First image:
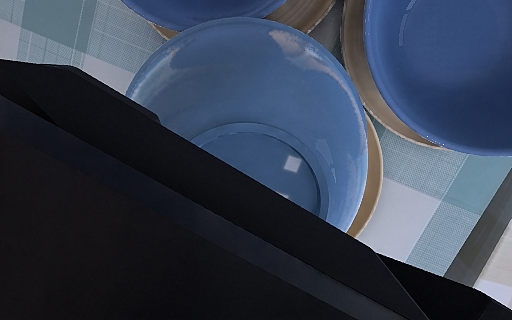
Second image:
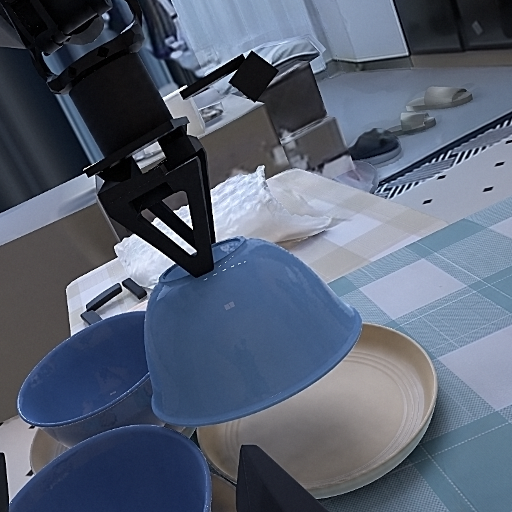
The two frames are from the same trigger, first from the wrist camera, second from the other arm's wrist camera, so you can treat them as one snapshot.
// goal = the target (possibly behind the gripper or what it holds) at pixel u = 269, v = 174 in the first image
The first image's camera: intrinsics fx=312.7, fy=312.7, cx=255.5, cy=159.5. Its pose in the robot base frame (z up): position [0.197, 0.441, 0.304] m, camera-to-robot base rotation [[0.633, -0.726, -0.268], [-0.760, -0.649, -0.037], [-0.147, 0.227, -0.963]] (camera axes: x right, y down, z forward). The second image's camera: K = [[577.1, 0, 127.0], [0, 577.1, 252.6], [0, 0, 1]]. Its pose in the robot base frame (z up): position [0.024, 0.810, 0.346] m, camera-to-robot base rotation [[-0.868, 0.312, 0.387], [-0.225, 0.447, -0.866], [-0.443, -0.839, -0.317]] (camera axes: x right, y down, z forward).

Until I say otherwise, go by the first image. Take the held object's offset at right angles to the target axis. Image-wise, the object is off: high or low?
High
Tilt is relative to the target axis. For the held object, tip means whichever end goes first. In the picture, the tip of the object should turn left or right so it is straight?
right
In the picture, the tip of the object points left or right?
left
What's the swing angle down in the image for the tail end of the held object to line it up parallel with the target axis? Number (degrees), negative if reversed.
-3
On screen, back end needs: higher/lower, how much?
Higher, 3°
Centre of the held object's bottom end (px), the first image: (244, 152)
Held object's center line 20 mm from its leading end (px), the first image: (244, 160)
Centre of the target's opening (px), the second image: (305, 393)
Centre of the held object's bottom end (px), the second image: (251, 359)
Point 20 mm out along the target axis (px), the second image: (297, 375)
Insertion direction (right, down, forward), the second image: [0.44, 0.84, 0.32]
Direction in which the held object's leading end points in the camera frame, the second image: [0.46, 0.88, 0.12]
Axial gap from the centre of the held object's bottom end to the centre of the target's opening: 67.0 mm
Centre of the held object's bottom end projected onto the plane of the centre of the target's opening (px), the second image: (283, 424)
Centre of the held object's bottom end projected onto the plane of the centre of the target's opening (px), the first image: (257, 137)
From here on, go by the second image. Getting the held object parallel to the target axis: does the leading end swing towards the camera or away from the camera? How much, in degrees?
11° away
